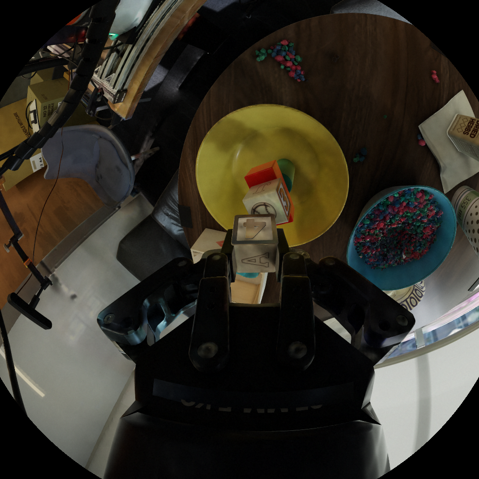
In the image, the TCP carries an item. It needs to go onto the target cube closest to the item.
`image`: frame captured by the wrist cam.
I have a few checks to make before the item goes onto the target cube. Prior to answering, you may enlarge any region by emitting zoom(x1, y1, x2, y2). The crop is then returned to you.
zoom(200, 170, 330, 300)
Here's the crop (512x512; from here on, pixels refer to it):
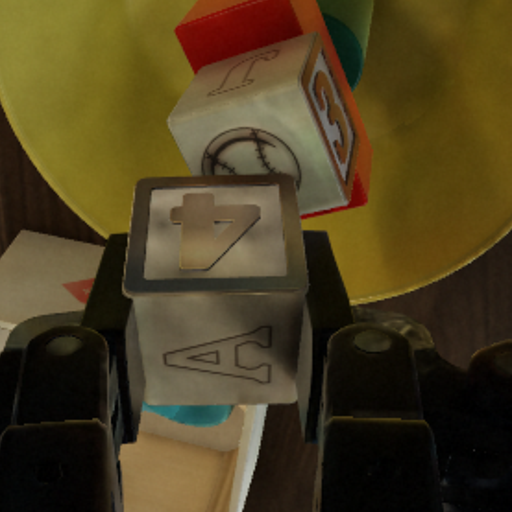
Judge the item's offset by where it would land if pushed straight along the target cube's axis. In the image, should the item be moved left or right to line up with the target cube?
Right
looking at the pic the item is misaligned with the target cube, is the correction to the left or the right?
to the right
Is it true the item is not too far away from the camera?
No
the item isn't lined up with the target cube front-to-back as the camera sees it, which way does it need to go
forward, toward the camera
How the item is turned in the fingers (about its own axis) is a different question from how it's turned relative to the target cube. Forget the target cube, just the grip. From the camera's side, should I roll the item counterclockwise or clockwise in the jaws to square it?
clockwise
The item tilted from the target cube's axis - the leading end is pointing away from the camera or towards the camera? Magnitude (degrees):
towards, 0.4 deg
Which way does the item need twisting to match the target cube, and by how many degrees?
Counterclockwise, 22.0°
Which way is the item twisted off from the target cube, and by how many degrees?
Clockwise, 22.0°
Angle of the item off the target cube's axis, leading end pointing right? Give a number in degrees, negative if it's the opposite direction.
-15.2
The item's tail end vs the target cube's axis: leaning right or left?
right
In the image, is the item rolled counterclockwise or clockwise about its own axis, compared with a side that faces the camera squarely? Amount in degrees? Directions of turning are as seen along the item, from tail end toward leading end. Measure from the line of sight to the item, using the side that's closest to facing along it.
counterclockwise, 1.9 deg
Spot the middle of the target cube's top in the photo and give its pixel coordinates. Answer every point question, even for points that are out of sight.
(257, 164)
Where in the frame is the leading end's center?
(218, 235)
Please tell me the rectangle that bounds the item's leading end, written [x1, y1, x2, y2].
[135, 170, 294, 291]
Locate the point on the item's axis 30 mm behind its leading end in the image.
(218, 351)
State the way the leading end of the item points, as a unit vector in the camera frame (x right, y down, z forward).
[0.06, -0.69, 0.72]
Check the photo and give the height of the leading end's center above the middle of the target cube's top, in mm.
15.5 mm
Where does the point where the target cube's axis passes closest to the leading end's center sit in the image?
(241, 204)
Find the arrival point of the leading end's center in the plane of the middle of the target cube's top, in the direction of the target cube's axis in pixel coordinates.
(235, 194)
